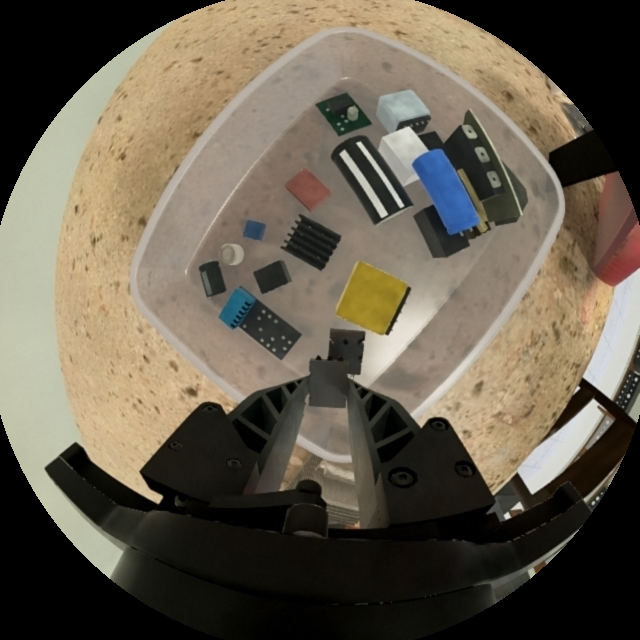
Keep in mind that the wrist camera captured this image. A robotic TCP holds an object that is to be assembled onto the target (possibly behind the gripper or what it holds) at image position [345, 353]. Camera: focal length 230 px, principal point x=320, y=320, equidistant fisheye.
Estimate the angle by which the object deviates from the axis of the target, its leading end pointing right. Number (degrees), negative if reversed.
-1.2
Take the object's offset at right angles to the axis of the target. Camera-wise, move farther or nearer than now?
Nearer
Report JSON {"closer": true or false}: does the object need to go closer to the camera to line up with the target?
{"closer": true}
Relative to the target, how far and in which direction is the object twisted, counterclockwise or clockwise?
It's twisted 1.9° counterclockwise.
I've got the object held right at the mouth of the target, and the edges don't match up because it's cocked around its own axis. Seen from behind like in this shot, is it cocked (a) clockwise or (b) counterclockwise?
b
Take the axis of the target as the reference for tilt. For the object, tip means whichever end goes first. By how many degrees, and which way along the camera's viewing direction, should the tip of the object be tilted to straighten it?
6.4° toward the camera
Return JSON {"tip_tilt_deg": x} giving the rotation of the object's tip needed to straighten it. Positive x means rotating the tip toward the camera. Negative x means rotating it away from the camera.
{"tip_tilt_deg": 6.4}
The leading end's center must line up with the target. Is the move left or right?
right
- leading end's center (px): x=328, y=382
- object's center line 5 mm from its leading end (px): x=328, y=385
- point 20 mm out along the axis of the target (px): x=345, y=369
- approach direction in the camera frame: [0.10, -0.24, 0.97]
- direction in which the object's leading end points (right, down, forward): [0.08, -0.13, 0.99]
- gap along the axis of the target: 13.1 mm
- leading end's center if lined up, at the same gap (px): x=345, y=363
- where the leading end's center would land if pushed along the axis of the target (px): x=330, y=371
